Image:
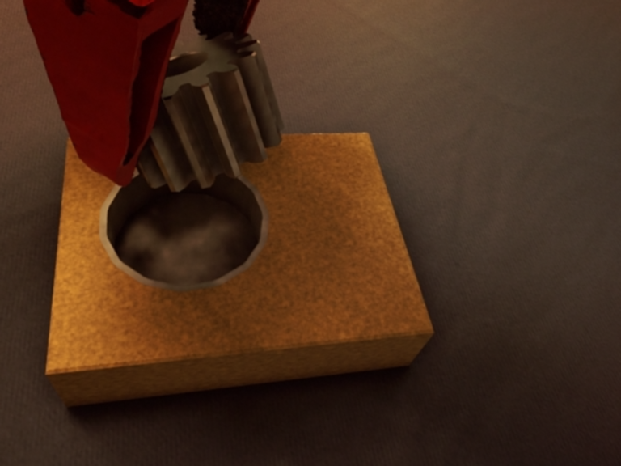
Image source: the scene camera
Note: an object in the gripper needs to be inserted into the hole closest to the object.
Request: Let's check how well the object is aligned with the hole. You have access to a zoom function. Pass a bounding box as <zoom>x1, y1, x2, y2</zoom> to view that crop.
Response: <zoom>40, 20, 420, 400</zoom>
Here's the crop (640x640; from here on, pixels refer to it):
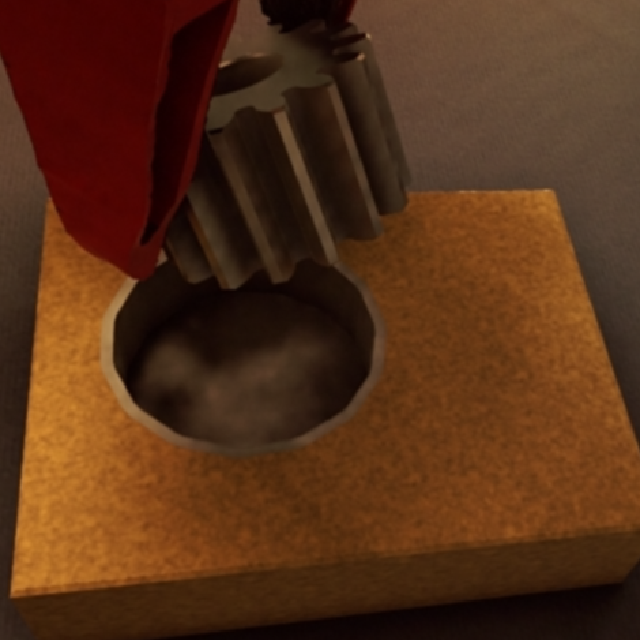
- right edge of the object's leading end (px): (412, 180)
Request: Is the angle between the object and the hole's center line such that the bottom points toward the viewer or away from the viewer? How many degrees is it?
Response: toward, 20°
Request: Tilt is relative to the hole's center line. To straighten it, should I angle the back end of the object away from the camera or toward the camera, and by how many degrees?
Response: Toward the camera, 20 degrees
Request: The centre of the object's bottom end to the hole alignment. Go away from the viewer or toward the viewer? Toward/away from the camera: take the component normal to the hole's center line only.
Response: toward
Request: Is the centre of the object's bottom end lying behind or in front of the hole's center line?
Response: behind
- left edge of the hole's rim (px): (111, 335)
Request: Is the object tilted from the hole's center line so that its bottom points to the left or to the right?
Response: right
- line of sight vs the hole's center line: 37°
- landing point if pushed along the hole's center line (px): (290, 268)
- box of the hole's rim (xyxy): [112, 238, 374, 445]
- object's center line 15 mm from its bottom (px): (259, 135)
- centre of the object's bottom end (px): (291, 216)
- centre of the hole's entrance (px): (247, 334)
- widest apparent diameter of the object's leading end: 254 px
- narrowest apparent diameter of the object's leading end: 110 px
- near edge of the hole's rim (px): (246, 446)
